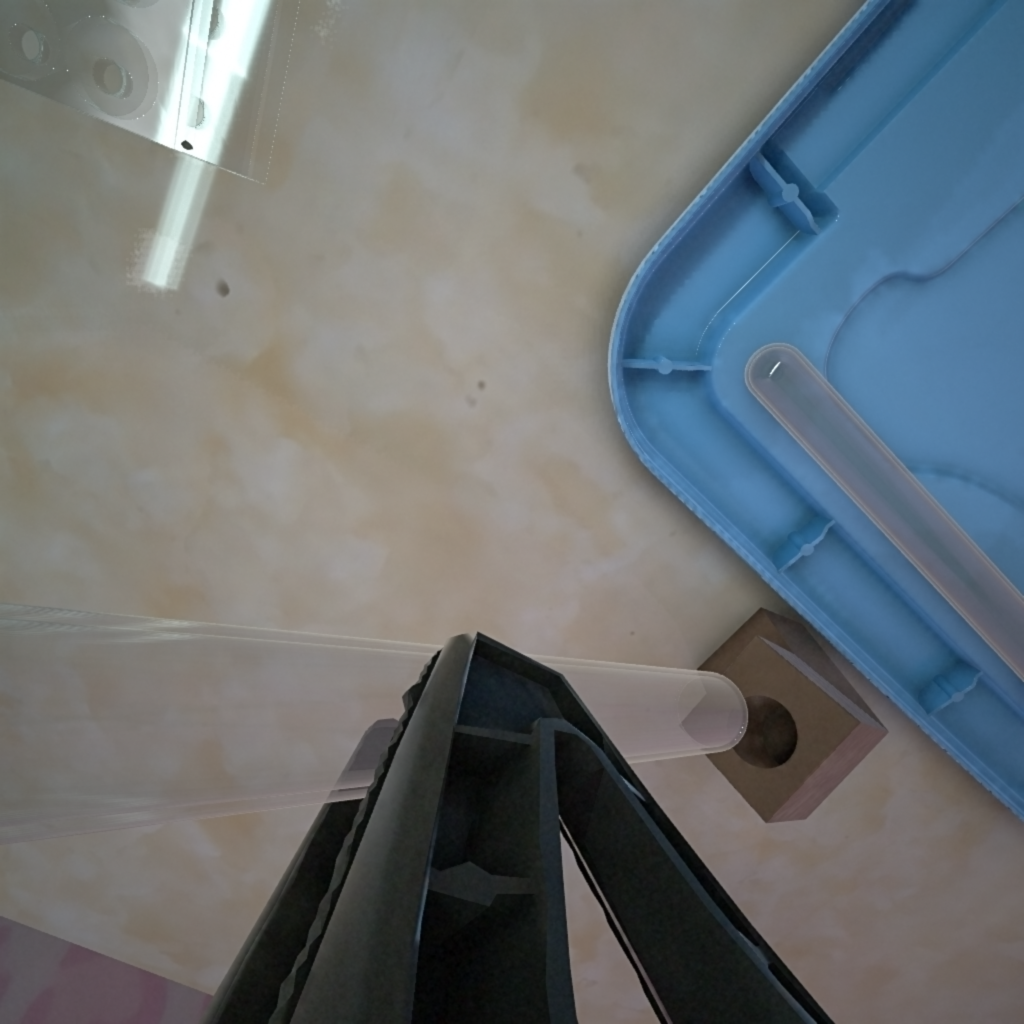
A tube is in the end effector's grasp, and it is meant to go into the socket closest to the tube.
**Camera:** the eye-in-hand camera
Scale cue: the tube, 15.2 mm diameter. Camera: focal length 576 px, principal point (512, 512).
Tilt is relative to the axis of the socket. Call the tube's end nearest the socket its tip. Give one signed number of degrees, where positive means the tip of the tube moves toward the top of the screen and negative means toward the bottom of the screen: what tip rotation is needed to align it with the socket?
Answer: -5
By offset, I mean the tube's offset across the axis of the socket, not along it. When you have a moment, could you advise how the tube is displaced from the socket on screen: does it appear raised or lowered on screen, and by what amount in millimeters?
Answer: Raised, 1.8 mm
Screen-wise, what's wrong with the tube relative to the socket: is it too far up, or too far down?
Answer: It's too far up on the screen.
